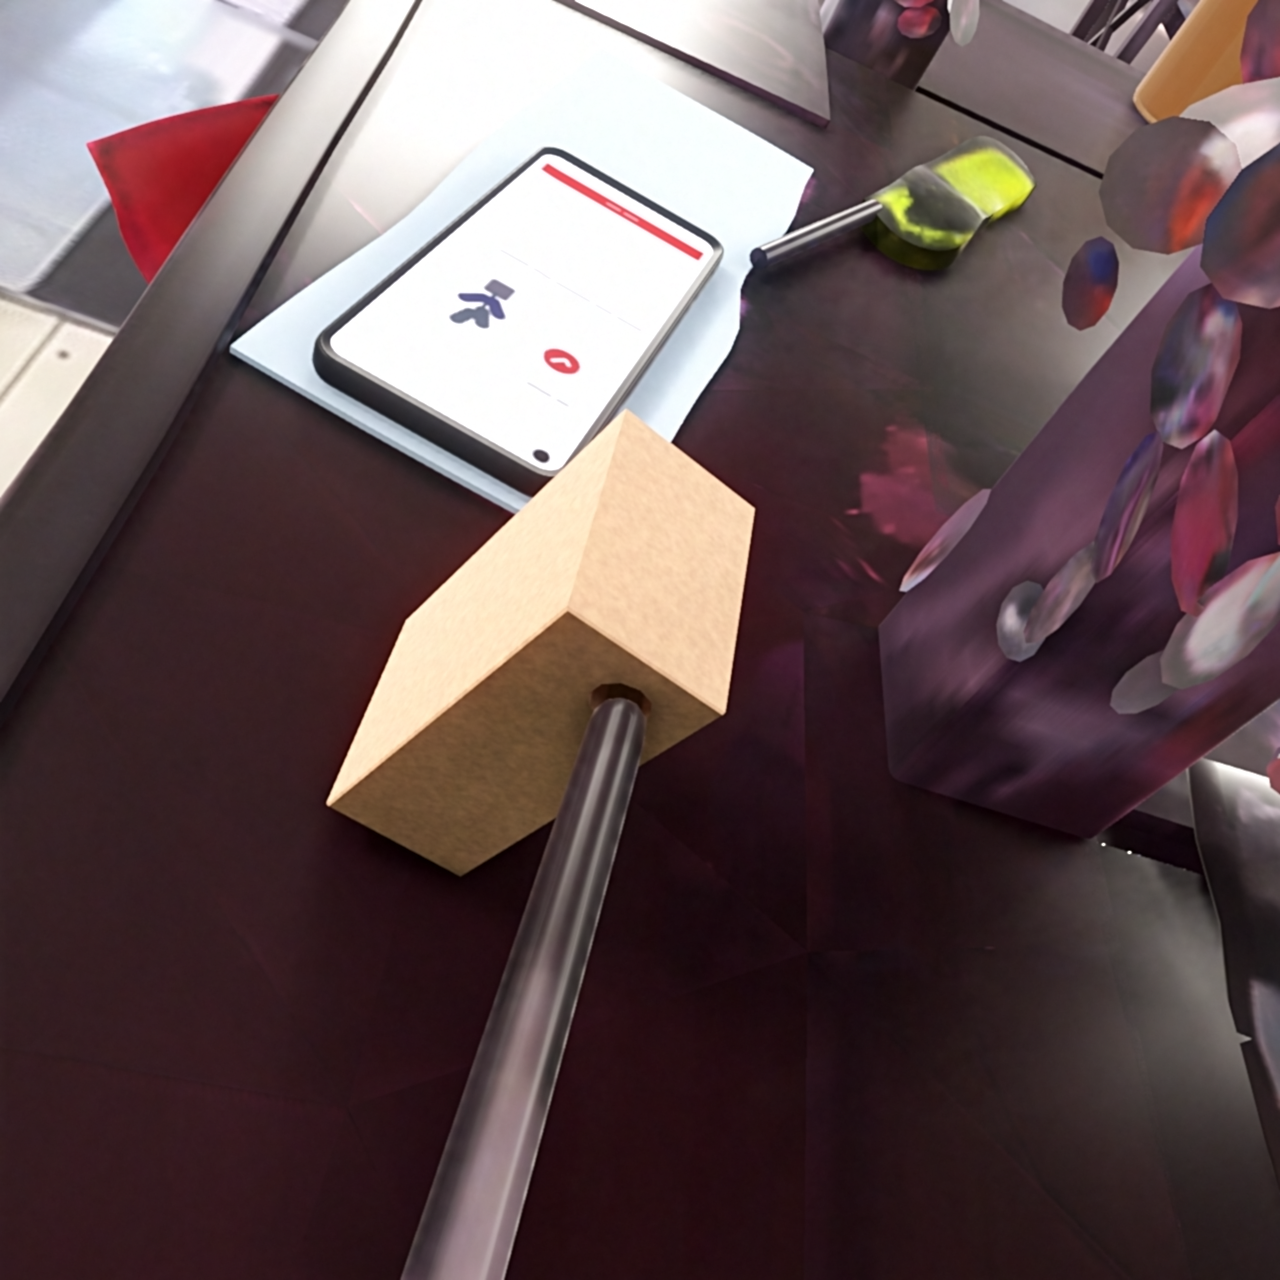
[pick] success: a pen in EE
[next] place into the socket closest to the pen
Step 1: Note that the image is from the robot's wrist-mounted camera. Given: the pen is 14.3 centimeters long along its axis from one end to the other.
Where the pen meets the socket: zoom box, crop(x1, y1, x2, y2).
crop(510, 630, 780, 900)
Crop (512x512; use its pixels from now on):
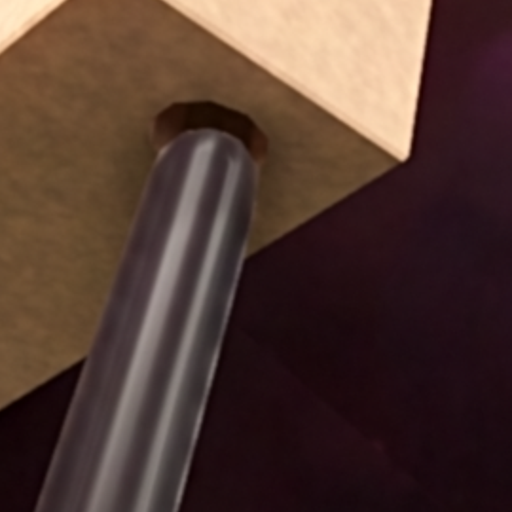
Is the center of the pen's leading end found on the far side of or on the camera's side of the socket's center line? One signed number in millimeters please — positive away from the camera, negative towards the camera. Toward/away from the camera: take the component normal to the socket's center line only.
0.0
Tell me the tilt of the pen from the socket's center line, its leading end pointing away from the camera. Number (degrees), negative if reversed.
+12
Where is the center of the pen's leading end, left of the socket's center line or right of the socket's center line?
right
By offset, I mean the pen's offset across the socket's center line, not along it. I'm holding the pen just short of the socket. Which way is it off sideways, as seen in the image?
Right.
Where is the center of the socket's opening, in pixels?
[208, 141]
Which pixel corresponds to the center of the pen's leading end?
[211, 163]
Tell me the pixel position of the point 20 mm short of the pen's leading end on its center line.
[160, 333]
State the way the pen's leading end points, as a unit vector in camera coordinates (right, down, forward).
[0.17, -0.56, 0.81]
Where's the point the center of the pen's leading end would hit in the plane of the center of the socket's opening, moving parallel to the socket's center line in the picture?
[215, 142]
